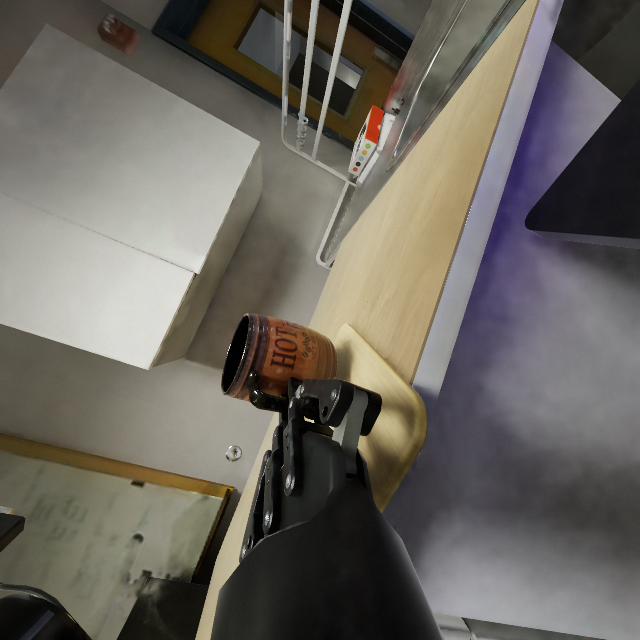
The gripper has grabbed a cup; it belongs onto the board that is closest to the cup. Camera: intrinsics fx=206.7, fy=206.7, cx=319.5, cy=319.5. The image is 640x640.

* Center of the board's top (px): x=338, y=398
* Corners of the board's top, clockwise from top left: x=343, y=319, x=430, y=411, x=324, y=590, x=308, y=393
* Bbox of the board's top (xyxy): [308, 319, 430, 590]
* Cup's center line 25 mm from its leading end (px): x=300, y=364
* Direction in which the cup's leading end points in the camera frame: [0.80, 0.32, 0.51]
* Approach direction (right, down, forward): [0.91, 0.37, 0.18]
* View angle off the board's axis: 68.3°
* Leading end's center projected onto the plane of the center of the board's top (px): x=338, y=376
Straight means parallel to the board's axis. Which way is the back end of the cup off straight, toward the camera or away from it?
Toward the camera, by 19.7°.
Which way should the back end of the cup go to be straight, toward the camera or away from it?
Away from the camera, by 19.7°.
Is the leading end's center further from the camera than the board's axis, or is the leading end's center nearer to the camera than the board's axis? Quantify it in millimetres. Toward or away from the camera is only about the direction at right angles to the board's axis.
Unclear from this view: somewhere between 11 mm further and 24 mm further. I'd look again from closer, or from another side.
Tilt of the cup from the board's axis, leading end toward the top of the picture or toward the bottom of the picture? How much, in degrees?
5.9° up
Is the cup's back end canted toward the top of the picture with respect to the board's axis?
No
